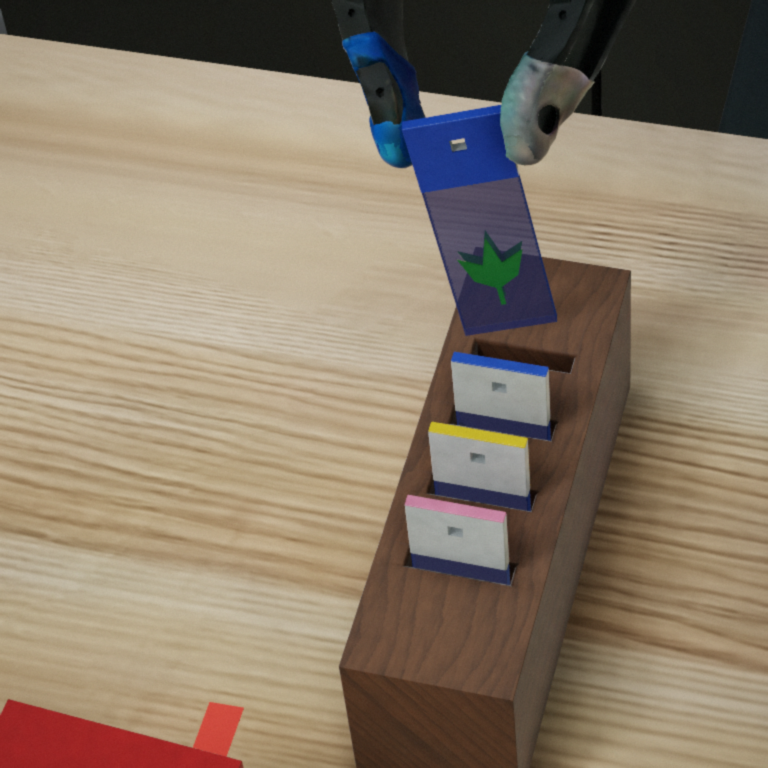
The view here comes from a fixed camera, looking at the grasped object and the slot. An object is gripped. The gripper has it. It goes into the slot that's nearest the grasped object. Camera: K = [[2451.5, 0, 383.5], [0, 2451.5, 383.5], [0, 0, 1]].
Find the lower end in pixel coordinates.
(511, 325)

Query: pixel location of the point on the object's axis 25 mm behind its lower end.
(492, 260)

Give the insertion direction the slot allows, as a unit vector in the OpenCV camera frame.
[0.08, 0.62, 0.78]

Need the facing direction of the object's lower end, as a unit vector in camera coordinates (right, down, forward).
[0.24, 0.68, 0.69]

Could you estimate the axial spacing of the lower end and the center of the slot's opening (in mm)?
13.4

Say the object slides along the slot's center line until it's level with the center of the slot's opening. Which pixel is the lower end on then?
(512, 355)

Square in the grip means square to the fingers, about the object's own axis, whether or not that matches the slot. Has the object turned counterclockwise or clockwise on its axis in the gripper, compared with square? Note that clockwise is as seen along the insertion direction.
Counterclockwise

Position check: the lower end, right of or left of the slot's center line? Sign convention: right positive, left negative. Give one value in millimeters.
-2.9

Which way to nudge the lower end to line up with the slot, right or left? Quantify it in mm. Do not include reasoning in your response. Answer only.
2.9 mm right

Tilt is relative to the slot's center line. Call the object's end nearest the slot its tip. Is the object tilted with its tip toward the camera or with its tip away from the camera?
It's tilted 6° with its tip toward the camera.

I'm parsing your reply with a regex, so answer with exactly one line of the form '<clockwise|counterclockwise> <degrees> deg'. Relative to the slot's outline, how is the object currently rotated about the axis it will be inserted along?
counterclockwise 15 deg

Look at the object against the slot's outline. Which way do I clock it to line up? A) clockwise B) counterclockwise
A

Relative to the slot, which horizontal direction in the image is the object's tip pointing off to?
Right

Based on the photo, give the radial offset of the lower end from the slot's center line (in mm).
2.9
